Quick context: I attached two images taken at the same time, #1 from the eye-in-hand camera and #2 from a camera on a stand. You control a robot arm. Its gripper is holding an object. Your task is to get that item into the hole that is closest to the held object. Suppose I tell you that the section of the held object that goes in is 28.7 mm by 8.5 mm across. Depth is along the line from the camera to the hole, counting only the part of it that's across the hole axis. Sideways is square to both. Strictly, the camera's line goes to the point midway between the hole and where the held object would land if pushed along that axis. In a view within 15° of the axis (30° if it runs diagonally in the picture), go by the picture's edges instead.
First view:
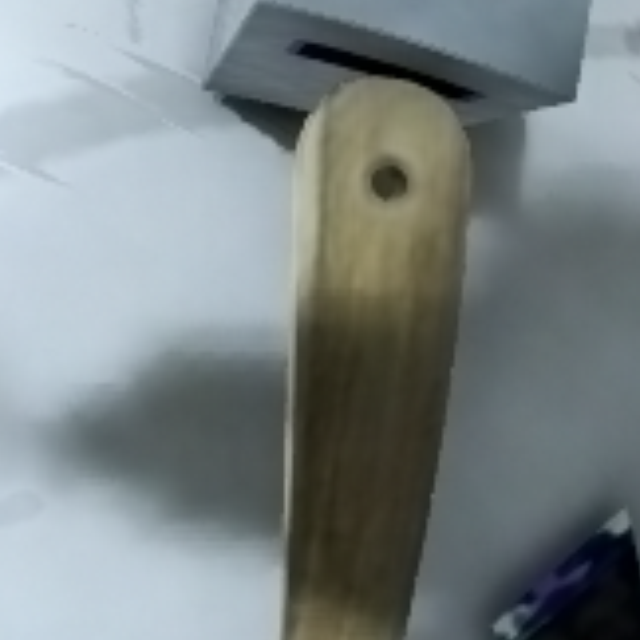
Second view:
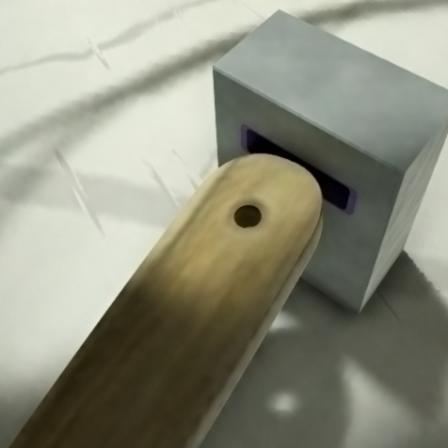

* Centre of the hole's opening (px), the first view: (386, 71)
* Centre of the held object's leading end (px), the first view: (387, 80)
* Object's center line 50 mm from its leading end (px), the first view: (371, 364)
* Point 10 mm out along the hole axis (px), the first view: (377, 123)
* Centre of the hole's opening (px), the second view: (295, 168)
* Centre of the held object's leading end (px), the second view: (288, 168)
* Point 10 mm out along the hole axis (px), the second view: (270, 196)
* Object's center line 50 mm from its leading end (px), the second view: (167, 354)
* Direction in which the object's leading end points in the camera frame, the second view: [0.51, -0.65, 0.57]
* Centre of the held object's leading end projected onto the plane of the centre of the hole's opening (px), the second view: (294, 161)
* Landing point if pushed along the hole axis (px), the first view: (389, 67)
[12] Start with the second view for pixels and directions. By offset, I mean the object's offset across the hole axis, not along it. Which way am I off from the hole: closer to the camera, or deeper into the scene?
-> Closer to the camera.
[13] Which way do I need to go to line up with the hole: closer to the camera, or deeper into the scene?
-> Deeper into the scene.
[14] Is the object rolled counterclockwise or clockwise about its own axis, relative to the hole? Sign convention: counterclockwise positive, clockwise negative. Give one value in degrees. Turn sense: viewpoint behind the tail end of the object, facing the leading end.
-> 5.2
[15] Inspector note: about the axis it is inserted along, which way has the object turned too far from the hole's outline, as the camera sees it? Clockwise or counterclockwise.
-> counterclockwise
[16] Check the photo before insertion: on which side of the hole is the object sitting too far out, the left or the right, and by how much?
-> The left, 1 mm
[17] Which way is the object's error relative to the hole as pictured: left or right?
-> Left
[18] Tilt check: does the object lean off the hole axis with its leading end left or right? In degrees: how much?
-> Left, 7.8 degrees
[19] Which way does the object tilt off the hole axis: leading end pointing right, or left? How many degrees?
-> Left, 7.8 degrees
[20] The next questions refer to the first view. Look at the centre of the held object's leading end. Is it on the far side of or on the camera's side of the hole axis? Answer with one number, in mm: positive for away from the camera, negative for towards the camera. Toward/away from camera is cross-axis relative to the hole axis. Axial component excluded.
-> -3
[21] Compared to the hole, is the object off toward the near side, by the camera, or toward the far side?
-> Toward the near side, 3 mm.
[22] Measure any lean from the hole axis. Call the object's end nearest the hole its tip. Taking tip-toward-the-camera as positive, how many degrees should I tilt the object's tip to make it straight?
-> -2.8 degrees
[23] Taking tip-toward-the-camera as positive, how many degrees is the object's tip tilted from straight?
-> 2.8 degrees
